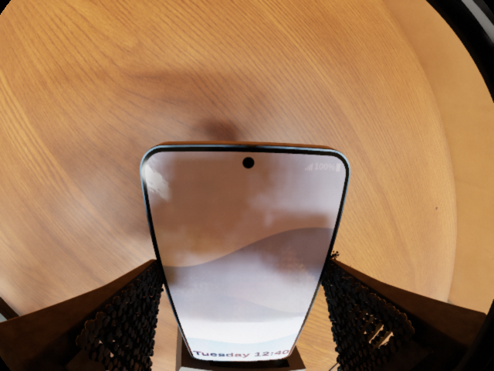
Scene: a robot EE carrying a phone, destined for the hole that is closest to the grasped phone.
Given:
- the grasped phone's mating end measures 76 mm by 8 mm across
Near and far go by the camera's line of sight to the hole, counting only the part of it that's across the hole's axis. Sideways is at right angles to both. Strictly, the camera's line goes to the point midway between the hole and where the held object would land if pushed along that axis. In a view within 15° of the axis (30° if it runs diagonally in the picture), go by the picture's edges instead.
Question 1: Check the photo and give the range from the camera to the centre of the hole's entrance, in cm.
20.3 cm
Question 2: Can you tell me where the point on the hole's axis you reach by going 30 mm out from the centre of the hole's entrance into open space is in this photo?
[268, 347]
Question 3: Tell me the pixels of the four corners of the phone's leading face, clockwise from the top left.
[198, 351], [281, 351], [283, 359], [197, 360]
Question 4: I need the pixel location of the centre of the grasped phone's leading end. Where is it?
[240, 357]
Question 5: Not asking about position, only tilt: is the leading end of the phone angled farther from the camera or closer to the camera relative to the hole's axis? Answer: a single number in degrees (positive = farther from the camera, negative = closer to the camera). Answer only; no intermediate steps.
21
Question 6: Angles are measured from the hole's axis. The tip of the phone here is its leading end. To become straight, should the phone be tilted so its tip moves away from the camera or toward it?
It should be tilted so its tip moves toward the camera.
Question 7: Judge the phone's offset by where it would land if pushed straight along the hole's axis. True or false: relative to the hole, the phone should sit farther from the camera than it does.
True
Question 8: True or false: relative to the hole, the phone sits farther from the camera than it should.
False
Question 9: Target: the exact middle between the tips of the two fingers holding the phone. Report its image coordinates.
[243, 273]
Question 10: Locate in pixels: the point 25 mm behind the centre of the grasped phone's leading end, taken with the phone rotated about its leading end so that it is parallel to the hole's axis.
[254, 342]
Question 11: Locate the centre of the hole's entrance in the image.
[252, 364]
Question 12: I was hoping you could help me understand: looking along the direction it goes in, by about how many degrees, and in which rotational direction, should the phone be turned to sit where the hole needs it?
7° counterclockwise
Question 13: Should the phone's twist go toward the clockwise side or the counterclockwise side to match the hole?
counterclockwise
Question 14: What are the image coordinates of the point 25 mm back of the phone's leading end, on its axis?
[241, 345]
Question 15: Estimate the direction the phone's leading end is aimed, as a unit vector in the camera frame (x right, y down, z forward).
[-0.04, 0.94, 0.35]
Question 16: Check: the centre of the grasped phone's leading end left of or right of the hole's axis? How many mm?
11.2 mm left
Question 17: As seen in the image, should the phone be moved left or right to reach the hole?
Right
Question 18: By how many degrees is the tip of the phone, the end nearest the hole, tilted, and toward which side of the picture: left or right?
12° to the right
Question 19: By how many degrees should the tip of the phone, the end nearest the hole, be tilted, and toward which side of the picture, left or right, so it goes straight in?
12° to the left
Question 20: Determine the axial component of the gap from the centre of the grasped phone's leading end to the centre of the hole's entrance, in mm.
15.1
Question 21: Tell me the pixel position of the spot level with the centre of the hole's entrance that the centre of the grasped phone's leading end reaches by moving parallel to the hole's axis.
[233, 365]
